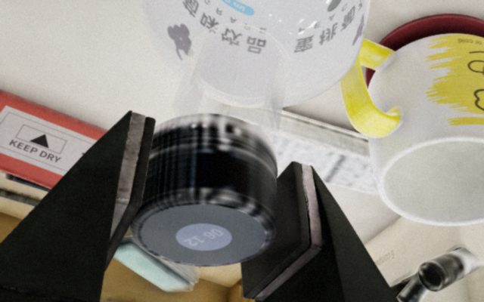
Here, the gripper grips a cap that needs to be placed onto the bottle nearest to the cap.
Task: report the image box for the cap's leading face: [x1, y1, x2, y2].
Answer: [137, 111, 276, 196]
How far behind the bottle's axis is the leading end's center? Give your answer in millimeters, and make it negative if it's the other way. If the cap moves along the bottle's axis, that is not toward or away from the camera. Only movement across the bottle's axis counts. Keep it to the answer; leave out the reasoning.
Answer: 2
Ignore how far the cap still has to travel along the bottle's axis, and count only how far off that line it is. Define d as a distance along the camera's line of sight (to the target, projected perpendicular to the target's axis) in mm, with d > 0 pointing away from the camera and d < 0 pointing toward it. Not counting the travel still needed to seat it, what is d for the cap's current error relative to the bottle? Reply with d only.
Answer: 2
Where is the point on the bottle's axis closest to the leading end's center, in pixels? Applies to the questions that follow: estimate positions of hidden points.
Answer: (214, 155)
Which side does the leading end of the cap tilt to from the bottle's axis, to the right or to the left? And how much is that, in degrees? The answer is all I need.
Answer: 10 degrees left
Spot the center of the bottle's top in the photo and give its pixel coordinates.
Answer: (224, 119)
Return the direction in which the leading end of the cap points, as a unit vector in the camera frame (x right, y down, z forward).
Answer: [-0.01, -0.78, 0.62]
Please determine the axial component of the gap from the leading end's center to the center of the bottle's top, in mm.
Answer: 12
